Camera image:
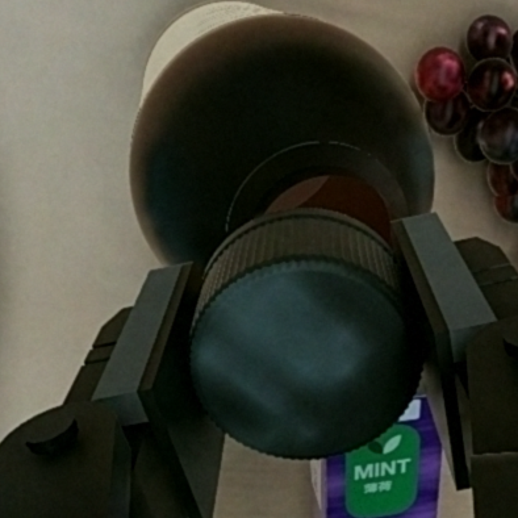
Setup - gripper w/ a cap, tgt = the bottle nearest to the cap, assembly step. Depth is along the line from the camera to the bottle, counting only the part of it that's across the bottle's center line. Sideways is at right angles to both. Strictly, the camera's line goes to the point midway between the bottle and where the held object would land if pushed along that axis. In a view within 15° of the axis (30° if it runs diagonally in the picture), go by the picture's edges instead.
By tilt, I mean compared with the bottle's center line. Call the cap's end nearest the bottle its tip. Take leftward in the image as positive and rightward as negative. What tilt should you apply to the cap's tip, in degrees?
10°

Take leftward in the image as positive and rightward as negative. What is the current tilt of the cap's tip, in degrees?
-10°
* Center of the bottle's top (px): (320, 238)
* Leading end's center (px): (305, 309)
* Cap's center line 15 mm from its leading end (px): (306, 360)
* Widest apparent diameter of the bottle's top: 187 px
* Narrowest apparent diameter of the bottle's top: 174 px
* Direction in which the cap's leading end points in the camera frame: [-0.05, -0.49, 0.87]
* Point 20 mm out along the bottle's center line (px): (348, 282)
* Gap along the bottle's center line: 20.7 mm
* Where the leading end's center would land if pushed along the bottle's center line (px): (283, 259)
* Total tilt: 10 degrees
